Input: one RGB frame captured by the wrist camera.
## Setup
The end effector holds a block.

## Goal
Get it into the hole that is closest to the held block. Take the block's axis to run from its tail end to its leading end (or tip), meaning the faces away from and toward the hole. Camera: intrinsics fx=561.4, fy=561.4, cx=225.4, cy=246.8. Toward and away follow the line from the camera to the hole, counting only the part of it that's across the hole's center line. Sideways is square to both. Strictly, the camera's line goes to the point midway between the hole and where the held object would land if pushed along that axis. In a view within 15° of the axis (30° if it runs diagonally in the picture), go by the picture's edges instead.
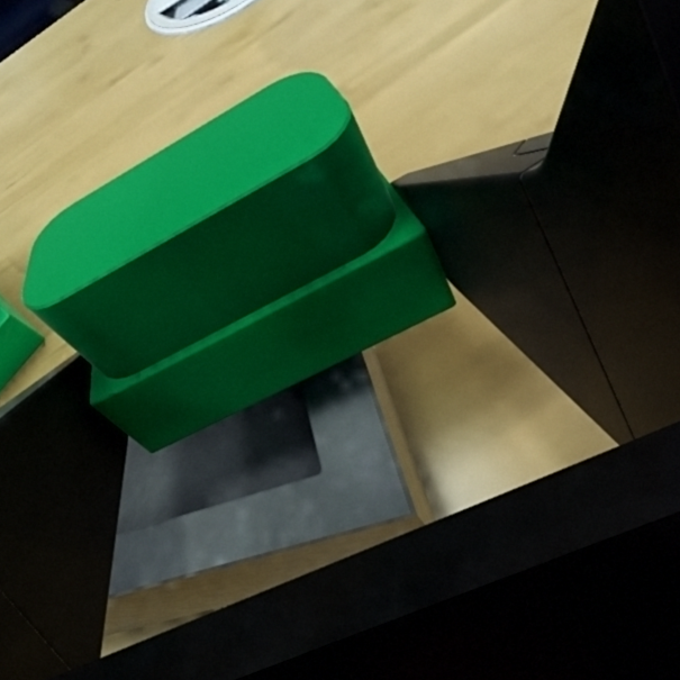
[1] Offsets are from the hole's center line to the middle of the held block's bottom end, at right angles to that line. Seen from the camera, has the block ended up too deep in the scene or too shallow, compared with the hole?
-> Too shallow
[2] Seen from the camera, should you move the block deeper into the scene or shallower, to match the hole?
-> Deeper
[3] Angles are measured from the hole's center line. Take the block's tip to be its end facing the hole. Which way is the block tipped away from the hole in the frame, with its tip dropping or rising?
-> dropping
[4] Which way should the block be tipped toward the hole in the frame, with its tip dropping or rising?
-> rising
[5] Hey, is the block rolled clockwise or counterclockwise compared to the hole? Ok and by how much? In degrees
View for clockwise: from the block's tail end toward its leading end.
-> counterclockwise, 6°
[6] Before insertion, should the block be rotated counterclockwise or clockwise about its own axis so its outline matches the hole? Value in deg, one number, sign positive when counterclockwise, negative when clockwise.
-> -6
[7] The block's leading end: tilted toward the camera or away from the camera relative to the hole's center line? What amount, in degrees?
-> toward, 10°
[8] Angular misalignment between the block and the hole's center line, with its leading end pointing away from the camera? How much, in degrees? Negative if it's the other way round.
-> -10
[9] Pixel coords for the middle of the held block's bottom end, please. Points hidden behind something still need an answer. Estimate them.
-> x=276, y=324
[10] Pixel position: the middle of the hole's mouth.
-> x=164, y=439
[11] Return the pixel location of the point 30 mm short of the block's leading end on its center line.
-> x=200, y=223
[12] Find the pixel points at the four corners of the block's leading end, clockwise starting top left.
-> x=144, y=339, x=388, y=208, x=458, y=305, x=149, y=455
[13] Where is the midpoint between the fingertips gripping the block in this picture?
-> x=250, y=291
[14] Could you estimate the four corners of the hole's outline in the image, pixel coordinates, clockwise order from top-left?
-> x=48, y=415, x=286, y=326, x=322, y=473, x=36, y=558
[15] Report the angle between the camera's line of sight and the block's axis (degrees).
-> 46°
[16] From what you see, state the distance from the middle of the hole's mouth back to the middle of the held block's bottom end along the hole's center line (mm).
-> 9 mm
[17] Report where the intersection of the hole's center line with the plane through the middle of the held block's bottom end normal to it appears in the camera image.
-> x=143, y=426
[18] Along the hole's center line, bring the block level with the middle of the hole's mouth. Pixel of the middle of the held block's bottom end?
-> x=291, y=343
